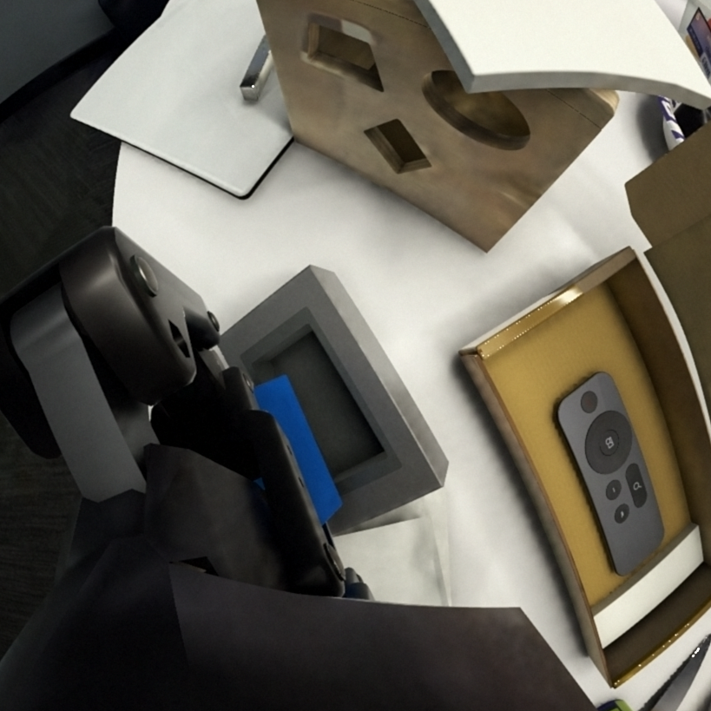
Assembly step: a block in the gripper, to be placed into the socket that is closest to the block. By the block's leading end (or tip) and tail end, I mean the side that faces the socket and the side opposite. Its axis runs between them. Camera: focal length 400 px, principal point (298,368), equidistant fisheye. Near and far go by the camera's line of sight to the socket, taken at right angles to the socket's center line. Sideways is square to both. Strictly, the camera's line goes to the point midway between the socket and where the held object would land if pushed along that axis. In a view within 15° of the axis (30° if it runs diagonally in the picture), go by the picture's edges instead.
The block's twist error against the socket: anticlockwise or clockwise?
The twist error is clockwise.
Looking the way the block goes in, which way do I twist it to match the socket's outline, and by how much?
Counterclockwise, 10°
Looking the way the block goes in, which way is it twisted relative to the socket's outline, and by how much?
Clockwise, 10°
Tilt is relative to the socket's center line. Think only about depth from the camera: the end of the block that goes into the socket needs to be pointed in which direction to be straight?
Away from the camera
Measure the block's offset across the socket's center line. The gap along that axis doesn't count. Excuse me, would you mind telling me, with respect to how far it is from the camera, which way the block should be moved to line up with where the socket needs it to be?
Nearer the camera
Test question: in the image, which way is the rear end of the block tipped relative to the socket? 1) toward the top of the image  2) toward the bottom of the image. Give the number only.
2
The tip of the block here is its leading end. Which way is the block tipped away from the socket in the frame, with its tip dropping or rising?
rising
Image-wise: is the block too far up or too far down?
Too far down
